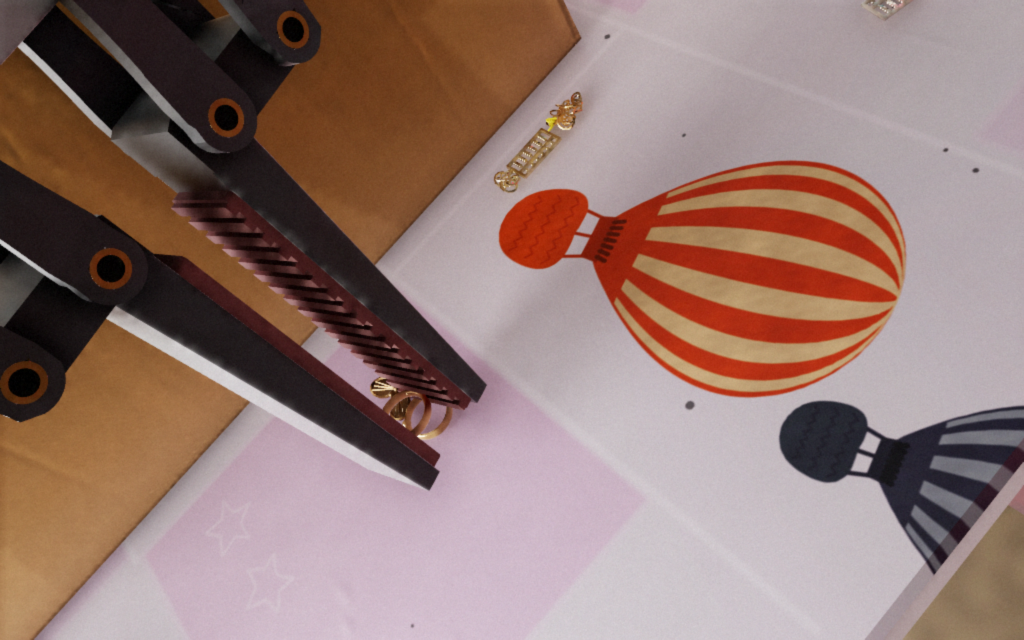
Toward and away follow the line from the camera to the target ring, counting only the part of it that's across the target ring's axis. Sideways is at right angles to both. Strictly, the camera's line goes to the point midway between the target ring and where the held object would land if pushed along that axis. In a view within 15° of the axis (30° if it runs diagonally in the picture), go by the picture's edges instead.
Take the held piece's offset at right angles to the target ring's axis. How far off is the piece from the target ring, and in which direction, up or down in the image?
2.8 mm down
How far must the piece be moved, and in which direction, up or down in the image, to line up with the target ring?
2.8 mm up
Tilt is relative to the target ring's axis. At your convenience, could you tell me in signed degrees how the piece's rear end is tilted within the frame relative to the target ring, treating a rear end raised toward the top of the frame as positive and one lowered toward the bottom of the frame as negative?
+3°
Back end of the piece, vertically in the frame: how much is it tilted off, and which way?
3°, up
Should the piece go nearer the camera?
No
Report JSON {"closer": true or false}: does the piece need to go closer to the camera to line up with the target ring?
{"closer": false}
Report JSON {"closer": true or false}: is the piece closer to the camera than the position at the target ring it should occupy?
{"closer": true}
